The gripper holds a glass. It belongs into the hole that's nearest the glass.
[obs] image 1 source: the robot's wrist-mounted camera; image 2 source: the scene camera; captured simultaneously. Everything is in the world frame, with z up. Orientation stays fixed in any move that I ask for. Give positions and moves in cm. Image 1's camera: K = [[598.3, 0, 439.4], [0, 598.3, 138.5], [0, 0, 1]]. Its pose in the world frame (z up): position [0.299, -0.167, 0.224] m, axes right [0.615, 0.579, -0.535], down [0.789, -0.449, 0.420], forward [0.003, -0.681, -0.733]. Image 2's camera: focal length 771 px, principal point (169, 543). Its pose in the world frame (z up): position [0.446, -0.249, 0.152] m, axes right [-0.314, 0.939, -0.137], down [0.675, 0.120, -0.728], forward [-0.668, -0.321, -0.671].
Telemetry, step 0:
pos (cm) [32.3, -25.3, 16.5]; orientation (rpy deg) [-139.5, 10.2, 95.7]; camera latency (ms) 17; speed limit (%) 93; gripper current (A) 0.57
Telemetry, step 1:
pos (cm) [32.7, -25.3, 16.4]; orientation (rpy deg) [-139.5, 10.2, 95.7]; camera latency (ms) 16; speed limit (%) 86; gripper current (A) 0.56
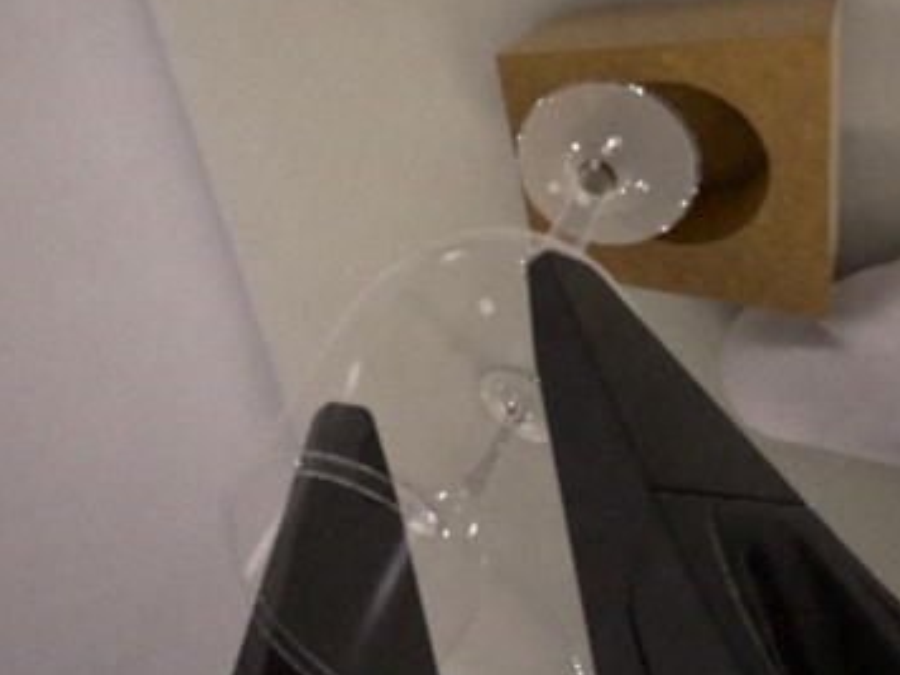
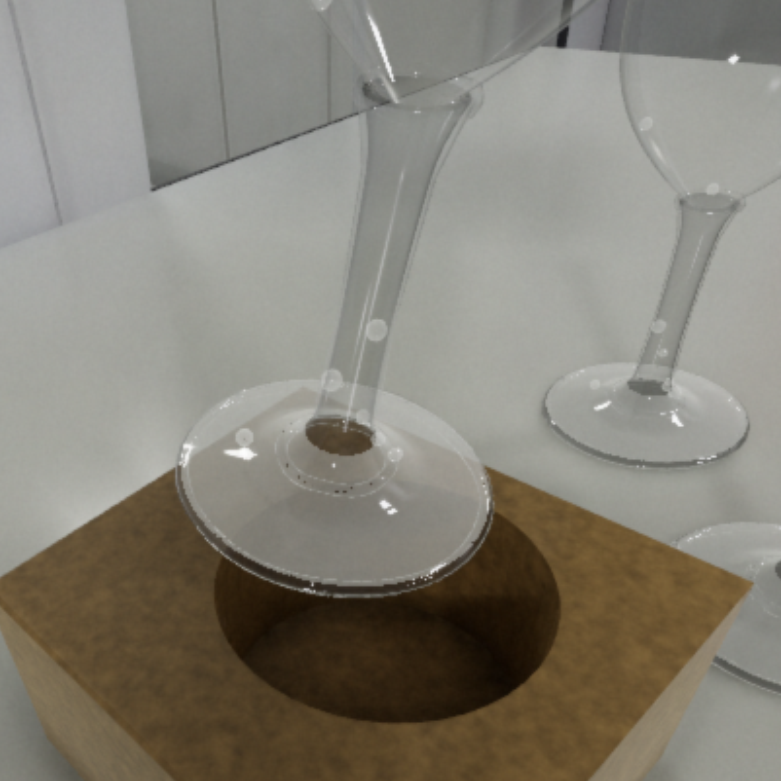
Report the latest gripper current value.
0.56 A
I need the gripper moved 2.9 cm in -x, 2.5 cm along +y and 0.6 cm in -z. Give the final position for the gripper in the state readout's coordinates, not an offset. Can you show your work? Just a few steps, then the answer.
Now at [32.7, -25.3, 16.4]
Move by [-2.9, 2.5, -0.6]
x: 32.7 - 2.9 = 29.8
y: -25.3 + 2.5 = -22.8
z: 16.4 - 0.6 = 15.8
So: [29.8, -22.8, 15.8]
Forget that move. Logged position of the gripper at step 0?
[32.3, -25.3, 16.5]
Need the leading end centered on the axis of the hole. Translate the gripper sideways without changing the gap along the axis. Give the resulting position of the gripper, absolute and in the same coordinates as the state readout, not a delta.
[34.0, -24.2, 16.4]
